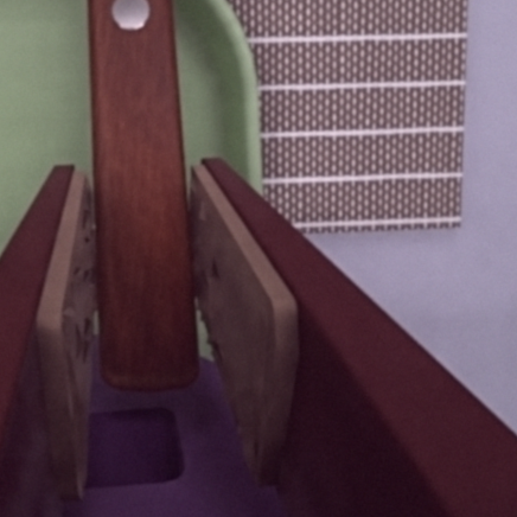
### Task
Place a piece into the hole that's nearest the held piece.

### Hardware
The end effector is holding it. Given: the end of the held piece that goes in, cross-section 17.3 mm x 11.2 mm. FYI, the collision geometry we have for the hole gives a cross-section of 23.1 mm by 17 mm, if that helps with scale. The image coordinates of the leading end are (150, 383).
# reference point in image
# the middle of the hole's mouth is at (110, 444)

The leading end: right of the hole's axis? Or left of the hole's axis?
Right
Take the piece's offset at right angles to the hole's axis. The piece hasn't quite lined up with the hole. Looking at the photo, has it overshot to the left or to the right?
It has overshot to the right.
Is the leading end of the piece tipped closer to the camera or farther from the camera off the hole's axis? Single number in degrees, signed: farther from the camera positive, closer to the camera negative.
-5
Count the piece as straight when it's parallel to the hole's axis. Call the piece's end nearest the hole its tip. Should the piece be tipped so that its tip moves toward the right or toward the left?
Its tip should move toward the right.
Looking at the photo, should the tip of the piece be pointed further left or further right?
It should be pointed further right.
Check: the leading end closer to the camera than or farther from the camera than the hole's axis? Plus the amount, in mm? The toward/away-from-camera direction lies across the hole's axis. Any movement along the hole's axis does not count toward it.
Farther, 5.1 mm
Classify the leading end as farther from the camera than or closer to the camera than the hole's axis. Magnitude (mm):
Farther, 5.1 mm
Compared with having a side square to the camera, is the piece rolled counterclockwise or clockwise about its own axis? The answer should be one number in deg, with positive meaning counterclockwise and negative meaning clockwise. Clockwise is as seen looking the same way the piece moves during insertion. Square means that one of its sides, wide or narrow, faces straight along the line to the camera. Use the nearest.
-1
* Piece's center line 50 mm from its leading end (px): (135, 96)
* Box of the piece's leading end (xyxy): [108, 369, 194, 399]
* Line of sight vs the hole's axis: 53°
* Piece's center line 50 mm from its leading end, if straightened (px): (126, 92)
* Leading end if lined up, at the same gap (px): (107, 406)
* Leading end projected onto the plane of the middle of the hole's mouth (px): (153, 418)
